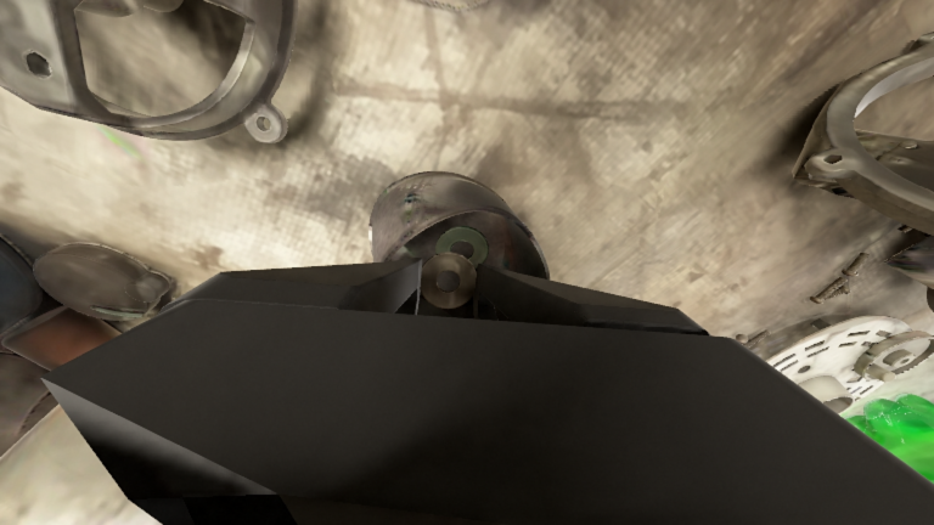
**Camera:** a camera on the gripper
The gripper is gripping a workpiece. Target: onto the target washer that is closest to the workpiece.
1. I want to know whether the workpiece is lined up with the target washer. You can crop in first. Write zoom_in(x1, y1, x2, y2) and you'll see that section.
zoom_in(370, 170, 510, 310)
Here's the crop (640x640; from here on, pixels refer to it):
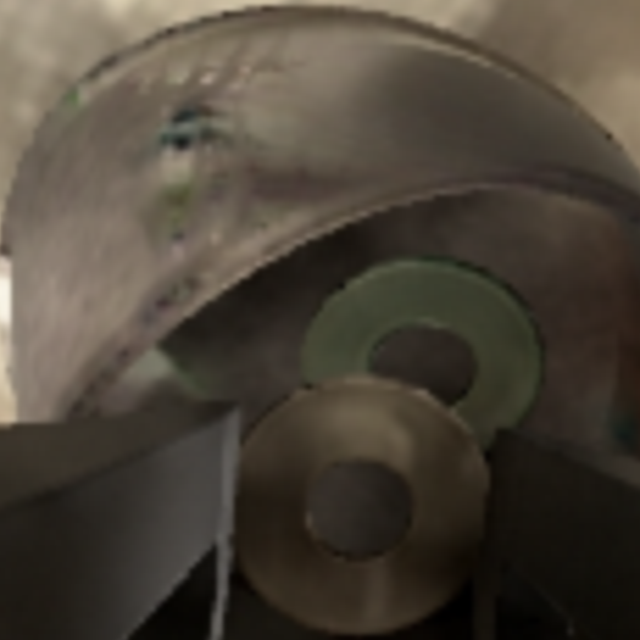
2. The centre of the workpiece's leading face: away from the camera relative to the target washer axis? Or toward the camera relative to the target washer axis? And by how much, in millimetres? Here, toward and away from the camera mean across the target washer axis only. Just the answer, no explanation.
toward, 3 mm
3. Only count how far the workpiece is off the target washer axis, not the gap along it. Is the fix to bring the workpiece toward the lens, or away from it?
Away from the lens, 3 mm.
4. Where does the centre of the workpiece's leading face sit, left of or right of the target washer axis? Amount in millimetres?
left, 7 mm
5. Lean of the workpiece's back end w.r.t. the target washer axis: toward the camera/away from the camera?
toward
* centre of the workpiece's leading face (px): (359, 504)
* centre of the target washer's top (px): (424, 371)
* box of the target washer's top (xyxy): [300, 260, 544, 471]
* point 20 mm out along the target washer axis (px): (434, 481)
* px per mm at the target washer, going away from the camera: 7.9
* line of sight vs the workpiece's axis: 18 deg
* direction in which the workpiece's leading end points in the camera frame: [-0.08, -0.24, 0.97]
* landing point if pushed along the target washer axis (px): (357, 352)
